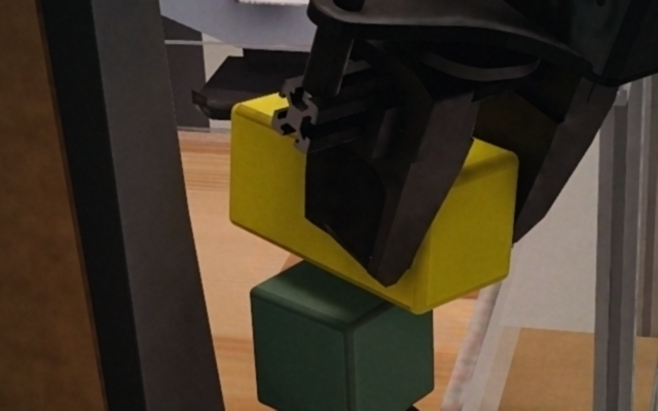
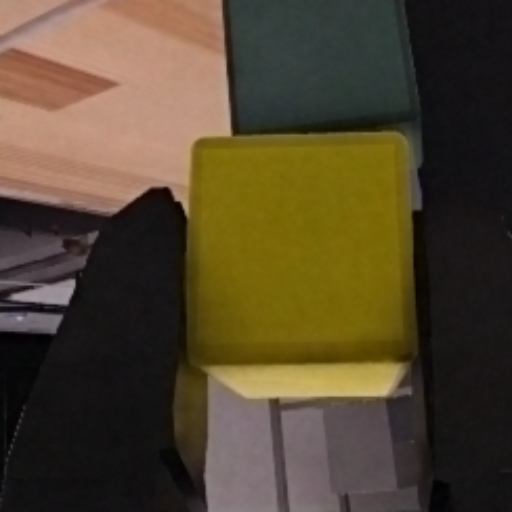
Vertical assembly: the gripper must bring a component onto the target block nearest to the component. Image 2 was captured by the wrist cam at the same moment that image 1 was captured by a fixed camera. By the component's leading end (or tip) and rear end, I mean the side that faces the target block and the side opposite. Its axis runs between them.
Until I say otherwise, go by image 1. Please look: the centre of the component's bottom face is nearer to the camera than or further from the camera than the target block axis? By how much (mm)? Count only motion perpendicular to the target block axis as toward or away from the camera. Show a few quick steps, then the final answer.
Image 1: leading end at (364, 251), target block at (340, 281)
Image 2: leading end at (307, 193), target block at (335, 157)
Let g be the gap along the axis, d the offset away from image 1's camera, and s the offset to the right in image 1
s ≈ 5.4 mm
In image 1 it looks 6.2 mm out along the axis: 0.88 g + 0.47 d = 6.2
In image 2 it looks -5.1 mm across the axis (right is positive): -0.69 d - 0.72 s = -5.1
Solving: g = 6.1 mm, d = 1.8 mm
So: further, 1.8 mm

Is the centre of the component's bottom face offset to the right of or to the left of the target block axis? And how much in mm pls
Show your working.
Leading end at (364, 251), target block at (340, 281)
Gap along the axis ≈ 6.1 mm
Pushed straight on, it lands at (365, 276)
Its miss has a component of 24.7 px to the right
Scale that way ≈ 4.56 px/mm
Offset = 24.7 / 4.56 = 5.4 mm
So: right, 5.4 mm

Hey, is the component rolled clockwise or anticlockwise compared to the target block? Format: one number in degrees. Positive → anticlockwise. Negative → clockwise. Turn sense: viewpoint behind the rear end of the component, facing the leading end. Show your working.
Across its leading end, its midline runs from (273, 209) to (466, 299)
Matched to the target block, that would run from (264, 212) to (474, 295)
So it's rolled about 5° clockwise
So: -5

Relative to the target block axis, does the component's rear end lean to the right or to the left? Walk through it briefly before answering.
Leading end at (364, 251)
10 mm back along its center line: (366, 209)
If it were straight, that would be at (362, 210)
The difference has a component of 3.9 px to the right
At about 4.63 px/mm, that's 3.9 / 4.63 = 0.8 mm
Its rear end leans asin(0.8 / 10) = 5° that way, so its leading end points to the left
So: right

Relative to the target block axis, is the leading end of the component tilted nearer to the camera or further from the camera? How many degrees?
nearer, 2 degrees

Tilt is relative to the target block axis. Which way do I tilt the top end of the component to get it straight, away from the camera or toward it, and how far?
Toward the camera, 2 degrees
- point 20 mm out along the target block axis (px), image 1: (336, 199)
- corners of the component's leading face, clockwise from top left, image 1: (226, 224), (318, 194), (511, 280), (418, 319)
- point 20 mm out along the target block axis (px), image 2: (349, 279)
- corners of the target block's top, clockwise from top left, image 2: (229, 144), (422, 117), (424, 169), (263, 191)
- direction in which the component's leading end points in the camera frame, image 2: [-0.01, -0.92, 0.38]
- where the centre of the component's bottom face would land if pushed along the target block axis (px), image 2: (303, 157)

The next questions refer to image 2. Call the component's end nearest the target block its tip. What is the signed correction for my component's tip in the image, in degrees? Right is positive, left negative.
-5°

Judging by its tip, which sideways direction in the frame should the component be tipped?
Left
